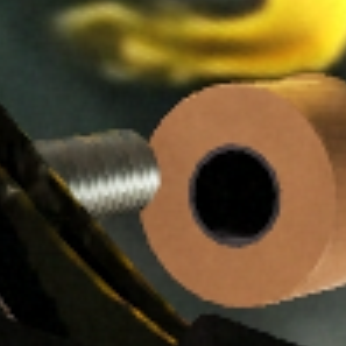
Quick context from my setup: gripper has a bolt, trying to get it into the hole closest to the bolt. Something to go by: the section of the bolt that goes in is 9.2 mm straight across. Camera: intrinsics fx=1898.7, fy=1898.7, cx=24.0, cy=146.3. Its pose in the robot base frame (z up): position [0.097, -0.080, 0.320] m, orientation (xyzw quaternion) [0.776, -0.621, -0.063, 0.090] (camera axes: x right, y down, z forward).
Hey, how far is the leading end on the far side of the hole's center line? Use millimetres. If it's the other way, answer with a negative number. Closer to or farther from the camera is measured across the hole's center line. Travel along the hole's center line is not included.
-2
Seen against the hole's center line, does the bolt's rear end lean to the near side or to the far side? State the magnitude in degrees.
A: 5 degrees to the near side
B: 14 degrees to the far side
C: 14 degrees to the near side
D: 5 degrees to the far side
D
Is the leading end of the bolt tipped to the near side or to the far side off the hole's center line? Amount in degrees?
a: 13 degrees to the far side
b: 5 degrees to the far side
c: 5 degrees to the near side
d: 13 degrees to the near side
c
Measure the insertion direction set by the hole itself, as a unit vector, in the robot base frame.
[-0.01, -0.58, -0.81]
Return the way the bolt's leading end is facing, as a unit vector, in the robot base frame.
[0.06, -0.63, -0.77]
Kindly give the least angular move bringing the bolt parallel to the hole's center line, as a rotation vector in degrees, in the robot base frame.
[4, 4, -3]
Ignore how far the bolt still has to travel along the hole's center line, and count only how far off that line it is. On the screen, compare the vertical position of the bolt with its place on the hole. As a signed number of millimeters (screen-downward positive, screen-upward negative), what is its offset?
-4 mm
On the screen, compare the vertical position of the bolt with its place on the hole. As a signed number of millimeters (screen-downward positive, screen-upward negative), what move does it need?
+4 mm
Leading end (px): (127, 171)
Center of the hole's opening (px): (233, 195)
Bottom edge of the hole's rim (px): (239, 241)
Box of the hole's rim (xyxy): [193, 150, 275, 241]
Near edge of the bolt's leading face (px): (163, 166)
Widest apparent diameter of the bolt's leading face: 86 px
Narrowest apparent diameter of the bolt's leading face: 69 px
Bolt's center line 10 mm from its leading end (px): (73, 180)
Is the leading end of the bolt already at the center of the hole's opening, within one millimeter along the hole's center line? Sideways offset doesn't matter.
No
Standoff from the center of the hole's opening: 27 mm
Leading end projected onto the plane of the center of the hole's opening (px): (241, 159)
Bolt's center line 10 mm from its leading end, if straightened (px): (79, 176)
